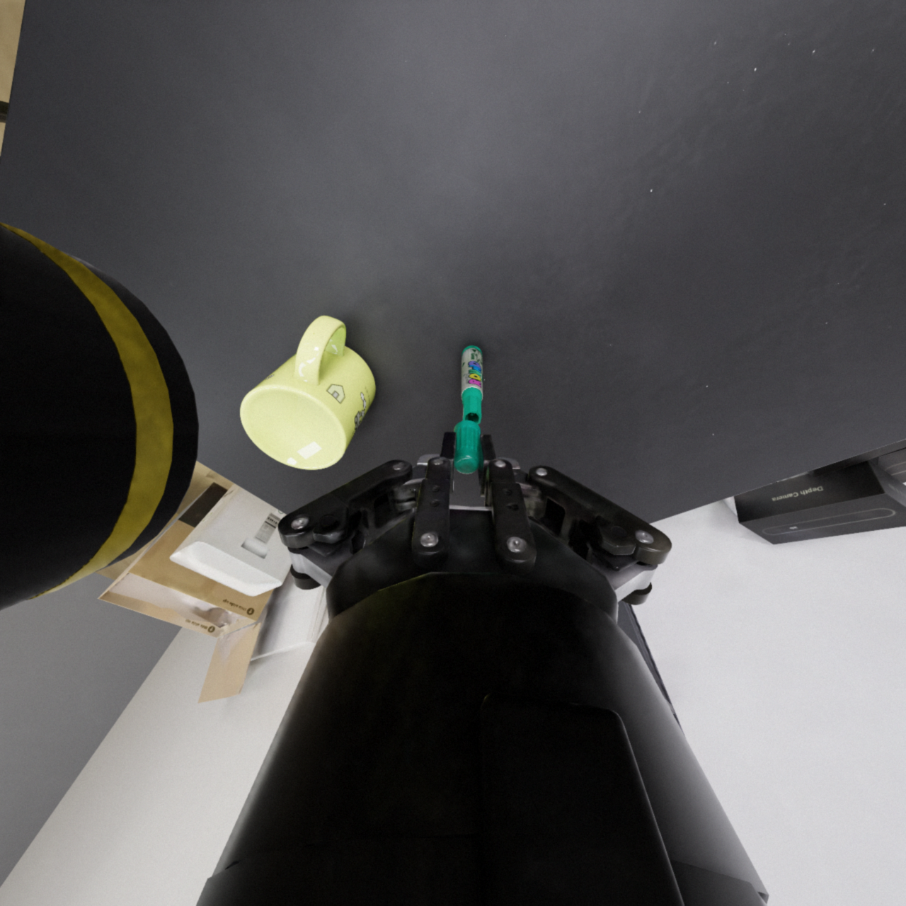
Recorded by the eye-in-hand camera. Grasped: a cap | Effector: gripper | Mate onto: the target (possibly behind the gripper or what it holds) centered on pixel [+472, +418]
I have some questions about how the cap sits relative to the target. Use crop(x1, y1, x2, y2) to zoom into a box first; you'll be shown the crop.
crop(430, 400, 530, 500)
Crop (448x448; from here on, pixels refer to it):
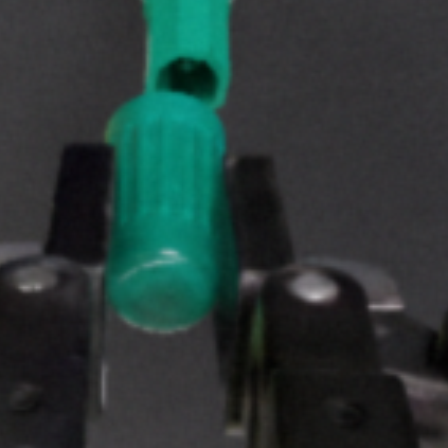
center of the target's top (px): x=187, y=85
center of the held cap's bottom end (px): x=164, y=140
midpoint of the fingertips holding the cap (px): x=159, y=218
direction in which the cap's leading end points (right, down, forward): [0.05, -0.66, 0.75]
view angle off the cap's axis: 37°
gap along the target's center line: 13.7 mm
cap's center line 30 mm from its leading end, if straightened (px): x=161, y=277
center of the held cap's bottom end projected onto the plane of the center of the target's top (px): x=165, y=88
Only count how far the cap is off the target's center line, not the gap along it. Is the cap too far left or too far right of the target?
left
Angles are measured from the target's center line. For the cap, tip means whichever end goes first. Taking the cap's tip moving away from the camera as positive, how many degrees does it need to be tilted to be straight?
2°
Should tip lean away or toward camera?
away
